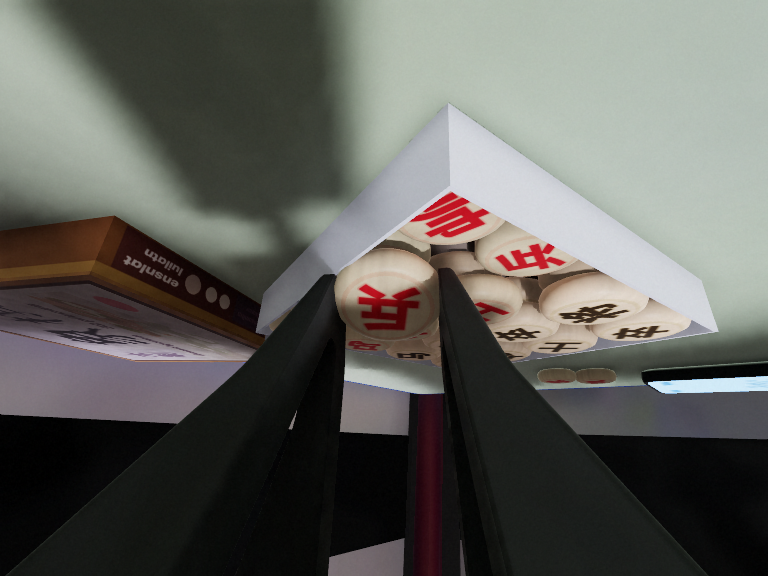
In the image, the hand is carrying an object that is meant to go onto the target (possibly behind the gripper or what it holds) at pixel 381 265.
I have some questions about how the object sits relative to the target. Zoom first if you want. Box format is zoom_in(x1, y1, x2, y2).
zoom_in(300, 180, 490, 370)
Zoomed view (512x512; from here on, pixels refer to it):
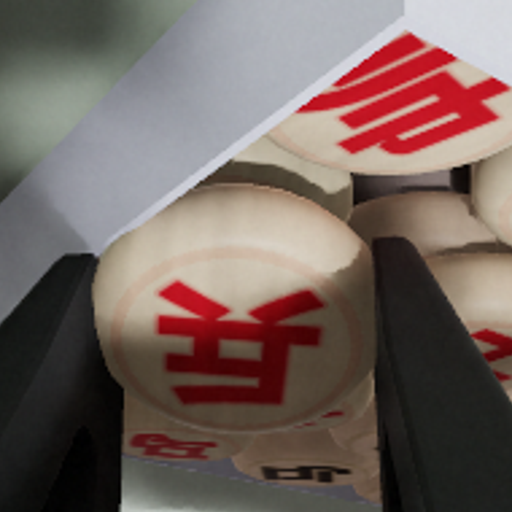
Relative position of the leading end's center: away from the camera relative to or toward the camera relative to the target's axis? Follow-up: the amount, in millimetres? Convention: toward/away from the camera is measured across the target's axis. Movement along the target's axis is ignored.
4.5 mm toward
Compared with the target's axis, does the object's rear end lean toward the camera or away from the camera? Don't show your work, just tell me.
toward
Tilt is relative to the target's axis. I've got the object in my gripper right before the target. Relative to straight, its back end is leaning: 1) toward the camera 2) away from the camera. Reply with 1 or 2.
1
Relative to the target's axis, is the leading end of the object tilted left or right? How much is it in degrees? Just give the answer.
1° right
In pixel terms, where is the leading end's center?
[239, 288]
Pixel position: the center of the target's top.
[219, 231]
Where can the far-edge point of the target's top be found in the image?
[218, 280]
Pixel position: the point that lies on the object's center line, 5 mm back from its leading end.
[237, 324]
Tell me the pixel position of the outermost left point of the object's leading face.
[105, 278]
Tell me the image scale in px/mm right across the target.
9.9
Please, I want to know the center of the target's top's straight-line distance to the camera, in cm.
9.4 cm
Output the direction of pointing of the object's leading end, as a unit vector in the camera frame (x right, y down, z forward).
[0.06, -0.65, 0.76]
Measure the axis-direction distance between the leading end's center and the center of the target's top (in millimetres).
8.1
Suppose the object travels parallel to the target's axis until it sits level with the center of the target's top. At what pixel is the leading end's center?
[243, 211]
